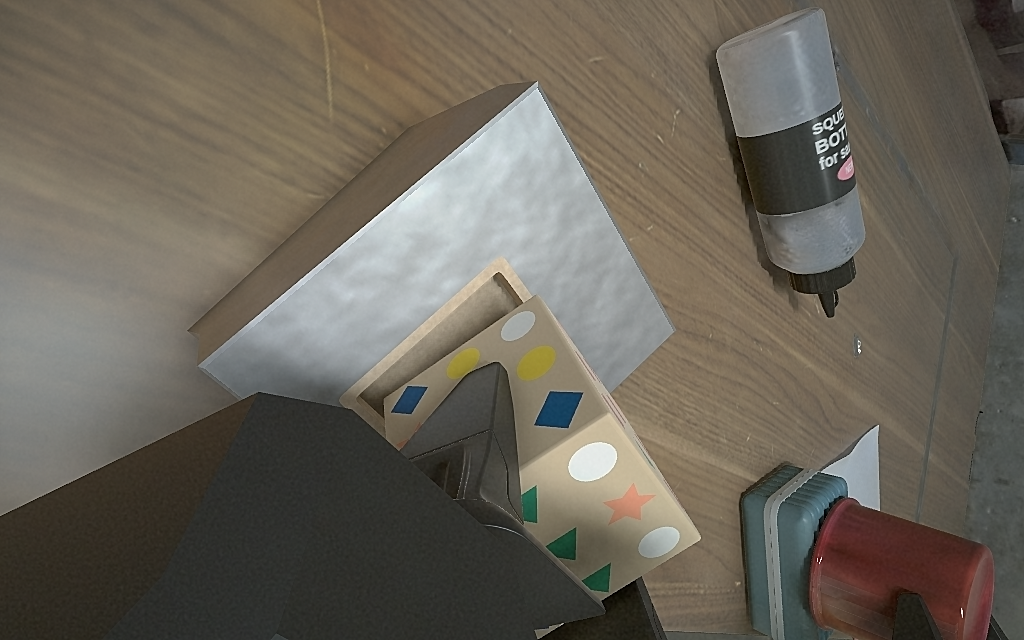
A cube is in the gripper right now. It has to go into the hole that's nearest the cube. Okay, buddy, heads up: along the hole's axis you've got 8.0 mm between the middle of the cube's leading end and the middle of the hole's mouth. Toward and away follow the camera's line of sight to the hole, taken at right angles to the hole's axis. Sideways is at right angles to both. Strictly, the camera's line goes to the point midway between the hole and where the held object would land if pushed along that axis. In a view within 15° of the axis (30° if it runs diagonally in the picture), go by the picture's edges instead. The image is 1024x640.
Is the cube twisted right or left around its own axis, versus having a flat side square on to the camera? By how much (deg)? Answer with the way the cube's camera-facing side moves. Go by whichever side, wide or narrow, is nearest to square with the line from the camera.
16.4° left

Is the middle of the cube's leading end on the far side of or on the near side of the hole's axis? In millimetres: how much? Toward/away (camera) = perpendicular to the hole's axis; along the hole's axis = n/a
5 mm to the far side

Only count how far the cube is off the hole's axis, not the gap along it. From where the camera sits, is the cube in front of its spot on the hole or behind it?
behind

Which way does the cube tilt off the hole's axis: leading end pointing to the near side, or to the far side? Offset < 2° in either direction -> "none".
none

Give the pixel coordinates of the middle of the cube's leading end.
(508, 402)

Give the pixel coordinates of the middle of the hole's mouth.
(481, 392)

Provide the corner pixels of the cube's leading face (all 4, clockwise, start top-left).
(381, 397), (537, 291), (618, 406), (484, 493)

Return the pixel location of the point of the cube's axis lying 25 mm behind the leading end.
(527, 455)

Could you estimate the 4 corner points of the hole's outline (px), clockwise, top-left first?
(353, 399), (499, 269), (585, 386), (465, 500)

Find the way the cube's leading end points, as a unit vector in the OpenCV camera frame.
[-0.23, -0.48, 0.84]

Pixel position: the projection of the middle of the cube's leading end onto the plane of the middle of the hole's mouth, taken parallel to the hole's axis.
(497, 392)

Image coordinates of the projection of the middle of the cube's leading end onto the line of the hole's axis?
(491, 402)
